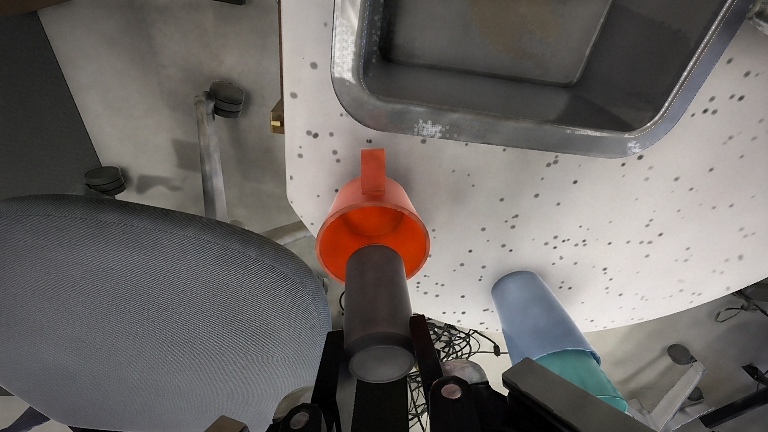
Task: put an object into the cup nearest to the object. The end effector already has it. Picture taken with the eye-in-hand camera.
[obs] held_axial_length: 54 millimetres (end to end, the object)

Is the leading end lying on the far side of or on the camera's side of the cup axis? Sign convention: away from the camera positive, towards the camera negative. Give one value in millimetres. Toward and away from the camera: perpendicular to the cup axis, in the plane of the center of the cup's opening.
0.1
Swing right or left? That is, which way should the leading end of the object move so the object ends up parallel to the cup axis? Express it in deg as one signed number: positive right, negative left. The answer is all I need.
1.3
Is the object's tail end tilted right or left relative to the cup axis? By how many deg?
1.3 degrees right
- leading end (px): (374, 262)
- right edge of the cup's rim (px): (426, 248)
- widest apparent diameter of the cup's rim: 106 px
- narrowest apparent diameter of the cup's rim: 81 px
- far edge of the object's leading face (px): (375, 280)
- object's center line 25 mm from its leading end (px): (377, 301)
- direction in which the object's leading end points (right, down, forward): [-0.07, -0.56, 0.83]
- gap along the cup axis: 8.3 mm
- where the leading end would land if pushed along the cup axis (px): (373, 250)
